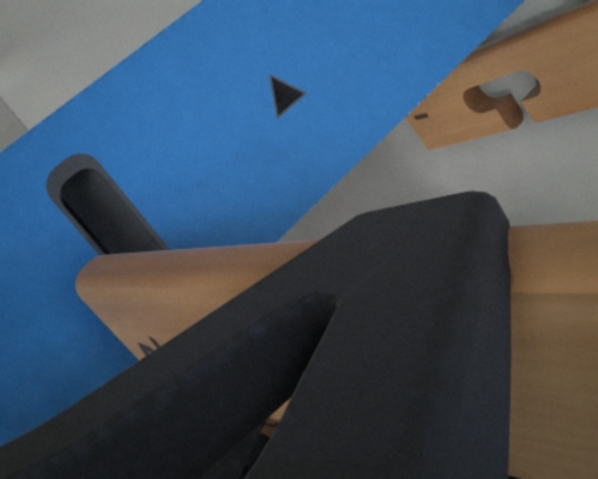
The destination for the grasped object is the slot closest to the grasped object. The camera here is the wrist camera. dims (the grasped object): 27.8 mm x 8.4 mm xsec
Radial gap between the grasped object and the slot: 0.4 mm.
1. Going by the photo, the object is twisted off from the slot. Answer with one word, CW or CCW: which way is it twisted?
CCW

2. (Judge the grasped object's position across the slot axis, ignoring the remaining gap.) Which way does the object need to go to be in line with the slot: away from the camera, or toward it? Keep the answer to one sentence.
It needs to go away from the camera.

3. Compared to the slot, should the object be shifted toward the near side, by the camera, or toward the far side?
Toward the far side, 1 mm.

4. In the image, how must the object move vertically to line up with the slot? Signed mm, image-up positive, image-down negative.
+15 mm

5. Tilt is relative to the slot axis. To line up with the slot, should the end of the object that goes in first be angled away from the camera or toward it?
away

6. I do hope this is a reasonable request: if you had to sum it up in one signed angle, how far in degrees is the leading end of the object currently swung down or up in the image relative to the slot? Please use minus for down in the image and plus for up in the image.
-2°

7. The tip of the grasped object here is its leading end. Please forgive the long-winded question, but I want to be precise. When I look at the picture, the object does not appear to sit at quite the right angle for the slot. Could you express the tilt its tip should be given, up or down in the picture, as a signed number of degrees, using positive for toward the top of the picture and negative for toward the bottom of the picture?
+2°
